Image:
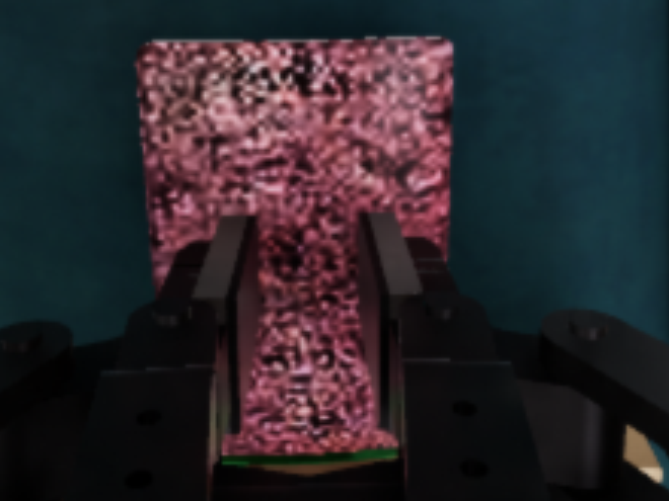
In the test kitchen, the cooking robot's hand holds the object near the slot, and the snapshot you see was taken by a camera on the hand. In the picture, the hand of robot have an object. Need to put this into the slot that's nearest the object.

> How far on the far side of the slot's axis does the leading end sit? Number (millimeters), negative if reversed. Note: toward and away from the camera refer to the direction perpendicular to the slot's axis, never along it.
+1
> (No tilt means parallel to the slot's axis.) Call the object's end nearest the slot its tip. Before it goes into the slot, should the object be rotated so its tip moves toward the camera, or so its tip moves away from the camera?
It should be rotated so its tip moves away from the camera.
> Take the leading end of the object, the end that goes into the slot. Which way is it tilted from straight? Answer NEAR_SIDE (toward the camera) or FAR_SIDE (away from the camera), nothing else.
NEAR_SIDE
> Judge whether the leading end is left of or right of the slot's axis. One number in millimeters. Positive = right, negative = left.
+1
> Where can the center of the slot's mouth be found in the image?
[302, 455]
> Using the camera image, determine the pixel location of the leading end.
[305, 450]
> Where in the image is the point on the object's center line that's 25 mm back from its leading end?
[302, 345]
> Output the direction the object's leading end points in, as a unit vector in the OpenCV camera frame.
[0.01, 0.96, 0.27]
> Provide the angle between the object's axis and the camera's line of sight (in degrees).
49
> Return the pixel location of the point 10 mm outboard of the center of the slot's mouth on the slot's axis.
[301, 416]
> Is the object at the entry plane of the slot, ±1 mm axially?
yes
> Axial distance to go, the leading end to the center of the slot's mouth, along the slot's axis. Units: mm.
1 mm
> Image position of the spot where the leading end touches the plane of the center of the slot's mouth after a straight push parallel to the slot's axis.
[305, 452]
